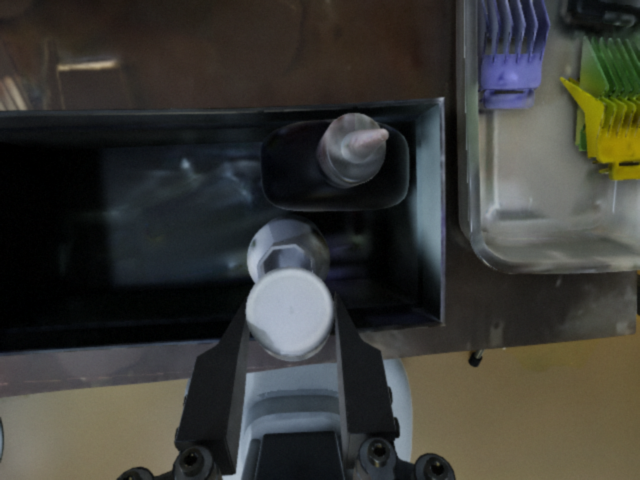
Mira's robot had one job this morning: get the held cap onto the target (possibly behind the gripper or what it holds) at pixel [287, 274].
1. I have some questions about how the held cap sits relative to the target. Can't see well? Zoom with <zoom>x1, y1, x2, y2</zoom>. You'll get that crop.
<zoom>190, 170, 390, 370</zoom>
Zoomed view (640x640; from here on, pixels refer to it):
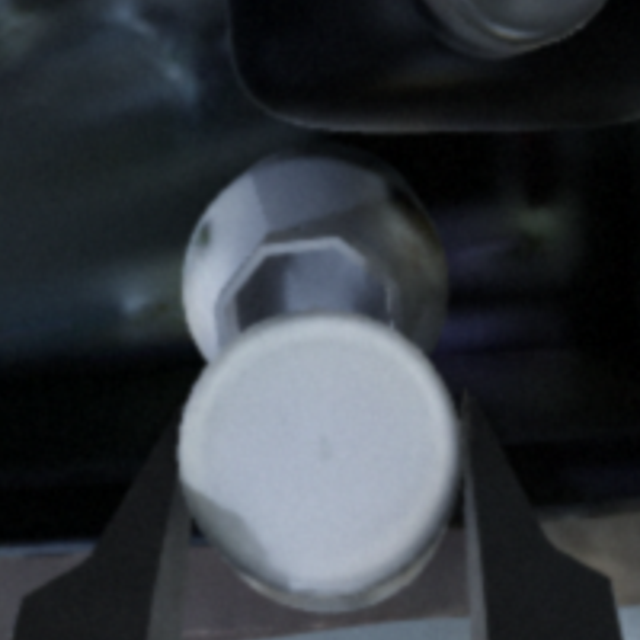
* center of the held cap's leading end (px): (327, 477)
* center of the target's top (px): (311, 333)
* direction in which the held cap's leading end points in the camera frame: [-0.05, 0.36, 0.93]
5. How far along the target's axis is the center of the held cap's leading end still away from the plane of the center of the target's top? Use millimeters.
Can't tell exactly when looking along the axis: roughly 14 to 32 mm. A look from the side would help.
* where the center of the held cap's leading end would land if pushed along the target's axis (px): (329, 436)
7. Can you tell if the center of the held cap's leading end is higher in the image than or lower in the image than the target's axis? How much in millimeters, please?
14.6 mm lower
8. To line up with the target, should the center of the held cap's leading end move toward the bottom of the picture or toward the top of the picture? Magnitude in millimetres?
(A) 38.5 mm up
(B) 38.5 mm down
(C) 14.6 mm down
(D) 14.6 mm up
D
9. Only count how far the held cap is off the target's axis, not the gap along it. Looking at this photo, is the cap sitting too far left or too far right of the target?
It's sitting too far right.
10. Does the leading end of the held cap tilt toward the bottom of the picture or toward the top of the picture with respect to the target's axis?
down
